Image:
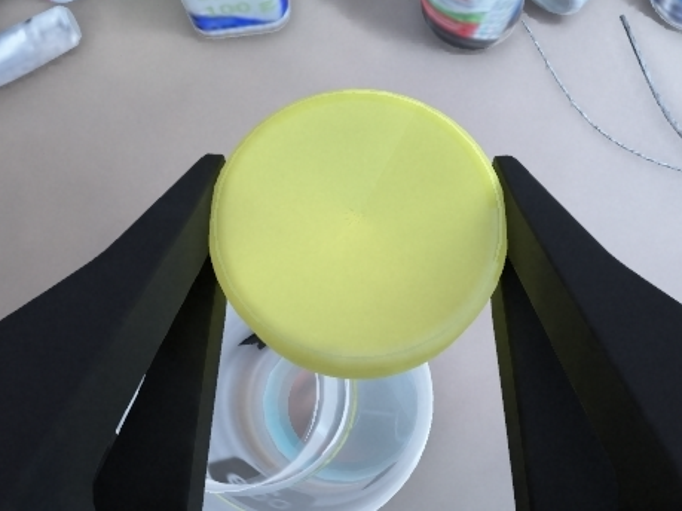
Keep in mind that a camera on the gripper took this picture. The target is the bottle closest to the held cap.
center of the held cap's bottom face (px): (358, 250)
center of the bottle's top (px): (209, 382)
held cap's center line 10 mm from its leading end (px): (358, 233)
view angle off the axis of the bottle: 16 degrees
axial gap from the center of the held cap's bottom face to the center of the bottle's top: 4.2 mm
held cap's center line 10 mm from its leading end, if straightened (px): (352, 235)
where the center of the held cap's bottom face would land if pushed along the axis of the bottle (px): (360, 256)
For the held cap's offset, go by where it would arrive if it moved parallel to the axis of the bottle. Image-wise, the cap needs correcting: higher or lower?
Lower
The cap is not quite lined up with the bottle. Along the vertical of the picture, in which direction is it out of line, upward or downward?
Upward
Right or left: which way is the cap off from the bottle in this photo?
It's off to the right.
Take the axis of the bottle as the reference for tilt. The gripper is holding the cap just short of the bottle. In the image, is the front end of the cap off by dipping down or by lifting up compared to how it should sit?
down
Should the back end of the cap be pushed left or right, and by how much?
Left, 5°
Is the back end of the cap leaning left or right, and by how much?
Right, 5°
